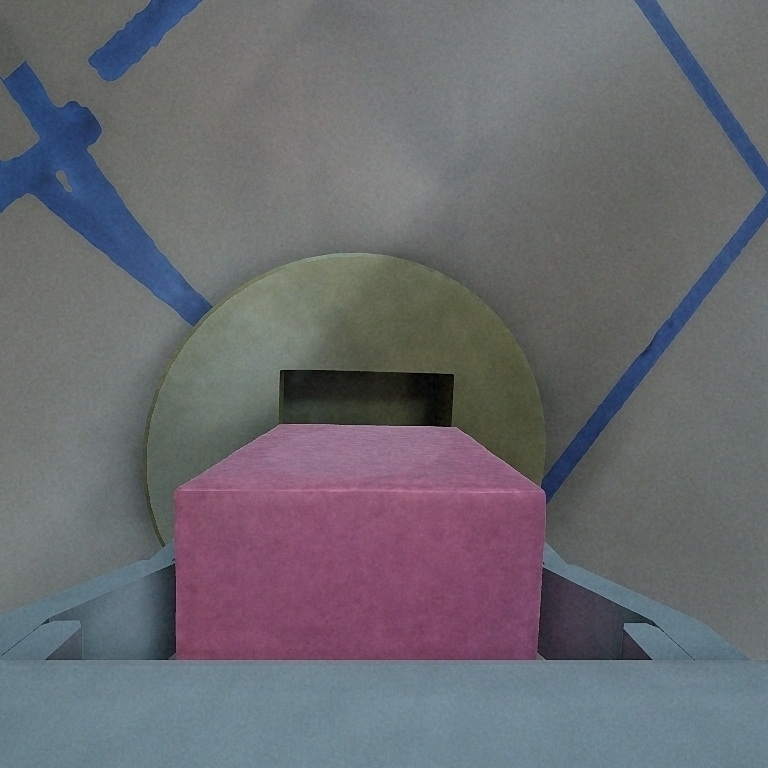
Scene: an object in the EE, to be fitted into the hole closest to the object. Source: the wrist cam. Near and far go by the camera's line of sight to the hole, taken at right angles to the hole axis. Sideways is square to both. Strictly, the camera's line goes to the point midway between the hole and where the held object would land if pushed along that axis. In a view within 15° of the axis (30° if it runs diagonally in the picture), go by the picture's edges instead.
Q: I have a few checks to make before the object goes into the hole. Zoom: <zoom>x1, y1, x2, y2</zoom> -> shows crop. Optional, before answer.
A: <zoom>120, 230, 530, 640</zoom>
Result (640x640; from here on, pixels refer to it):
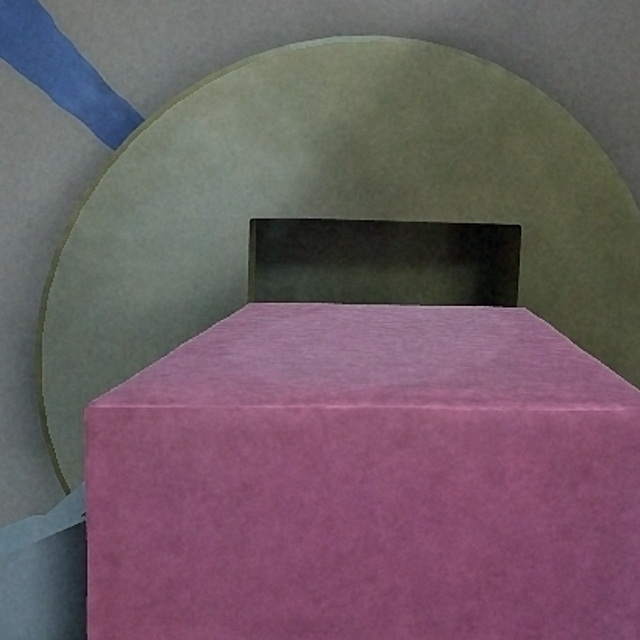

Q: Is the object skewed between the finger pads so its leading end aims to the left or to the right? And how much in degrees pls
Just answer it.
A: 0°

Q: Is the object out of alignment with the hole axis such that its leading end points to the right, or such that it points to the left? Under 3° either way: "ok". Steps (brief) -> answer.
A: Leading end at (383, 440)
50 mm back along its center line: (374, 625)
If it were straight, that would be at (443, 624)
The difference has a component of 65.4 px to the left
At about 8.77 px/mm, that's 65.4 / 8.77 = 7.5 mm
Its back end leans asin(7.5 / 50) = 9° that way, so its leading end points to the right
=> right

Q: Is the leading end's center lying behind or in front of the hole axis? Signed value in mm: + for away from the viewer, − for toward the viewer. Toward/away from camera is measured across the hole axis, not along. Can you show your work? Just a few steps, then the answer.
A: Leading end at (383, 440), hole at (387, 357)
Gap along the axis ≈ 7.2 mm
Pushed straight in, it lands at (379, 426)
Its miss has a component of 59.8 px away from the viewer
Scale that way ≈ 4.23 px/mm
Offset = 59.8 / 4.23 = 14.1 mm
=> 14.1

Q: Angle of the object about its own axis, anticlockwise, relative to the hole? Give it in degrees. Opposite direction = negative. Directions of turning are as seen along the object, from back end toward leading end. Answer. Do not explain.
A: 0

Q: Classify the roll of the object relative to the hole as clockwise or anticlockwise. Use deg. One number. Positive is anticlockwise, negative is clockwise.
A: 0

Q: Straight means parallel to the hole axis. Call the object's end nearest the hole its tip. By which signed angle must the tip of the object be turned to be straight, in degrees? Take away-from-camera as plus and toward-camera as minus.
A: -4°

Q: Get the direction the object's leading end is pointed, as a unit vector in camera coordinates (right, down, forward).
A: [-0.03, -0.05, 1.00]

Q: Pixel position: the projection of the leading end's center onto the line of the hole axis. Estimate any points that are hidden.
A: (392, 366)
